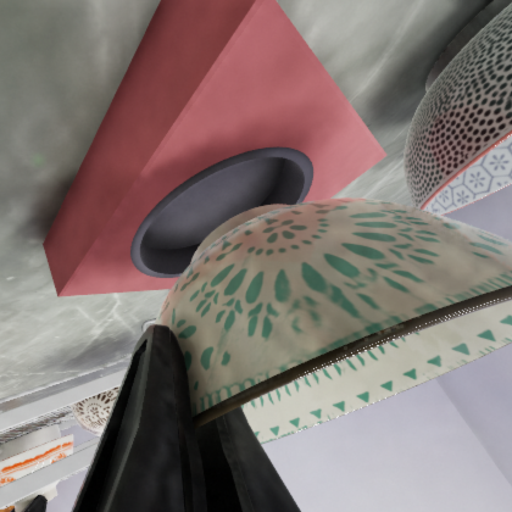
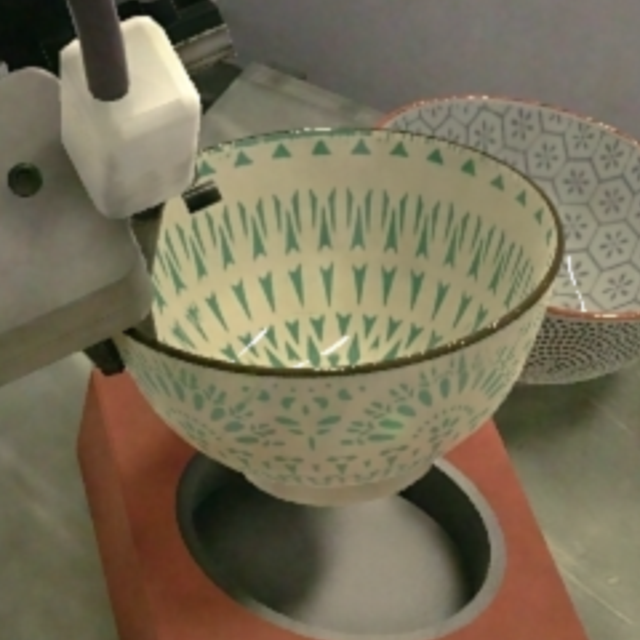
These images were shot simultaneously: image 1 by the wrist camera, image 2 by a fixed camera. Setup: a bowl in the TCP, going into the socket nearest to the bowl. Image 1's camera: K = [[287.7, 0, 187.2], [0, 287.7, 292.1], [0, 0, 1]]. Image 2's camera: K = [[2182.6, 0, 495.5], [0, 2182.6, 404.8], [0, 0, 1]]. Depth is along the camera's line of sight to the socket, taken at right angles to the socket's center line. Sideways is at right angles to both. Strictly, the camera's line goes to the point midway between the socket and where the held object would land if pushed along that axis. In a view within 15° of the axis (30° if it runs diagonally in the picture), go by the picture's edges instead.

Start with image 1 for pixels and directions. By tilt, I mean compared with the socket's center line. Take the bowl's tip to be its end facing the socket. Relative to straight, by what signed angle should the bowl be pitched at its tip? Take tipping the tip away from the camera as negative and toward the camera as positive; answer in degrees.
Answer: +16°

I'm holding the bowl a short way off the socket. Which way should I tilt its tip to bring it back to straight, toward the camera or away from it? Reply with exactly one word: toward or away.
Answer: toward

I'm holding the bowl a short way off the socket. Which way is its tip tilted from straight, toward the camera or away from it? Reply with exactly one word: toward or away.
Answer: away

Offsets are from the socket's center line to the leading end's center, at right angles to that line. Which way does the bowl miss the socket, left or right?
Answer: right

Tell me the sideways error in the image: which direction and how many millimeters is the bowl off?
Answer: Right, 4.7 mm

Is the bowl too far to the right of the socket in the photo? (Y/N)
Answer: Y

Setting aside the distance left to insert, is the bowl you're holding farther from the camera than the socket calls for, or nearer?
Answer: Nearer

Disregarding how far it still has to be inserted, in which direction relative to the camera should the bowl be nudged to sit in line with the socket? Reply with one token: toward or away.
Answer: away

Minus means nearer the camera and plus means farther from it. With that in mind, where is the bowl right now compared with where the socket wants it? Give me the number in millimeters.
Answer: -7.3 mm
